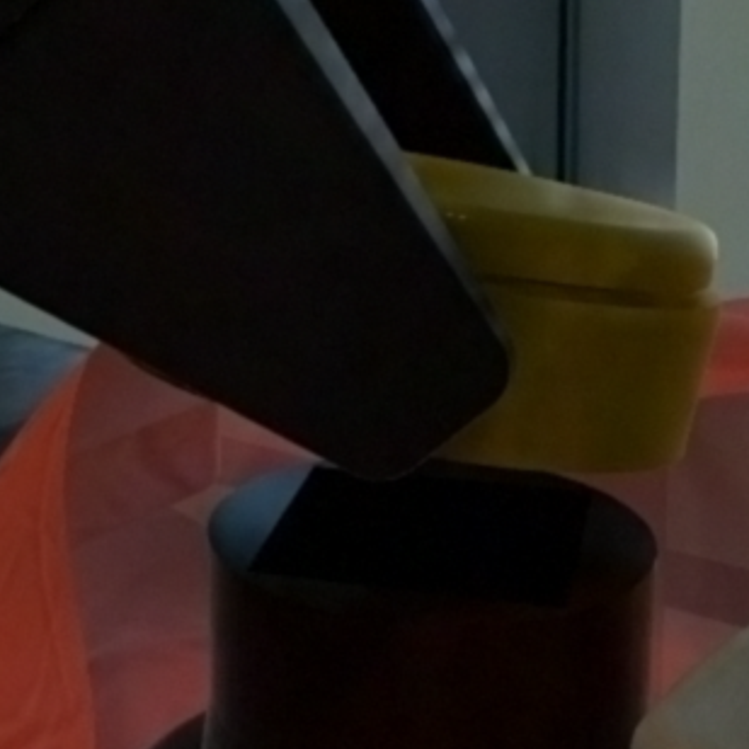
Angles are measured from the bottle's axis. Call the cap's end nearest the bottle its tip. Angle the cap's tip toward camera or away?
away
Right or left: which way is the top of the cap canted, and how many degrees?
Right, 9.8 degrees
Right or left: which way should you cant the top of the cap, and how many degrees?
Left, 9.8 degrees
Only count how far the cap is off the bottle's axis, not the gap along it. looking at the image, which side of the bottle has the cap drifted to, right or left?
left
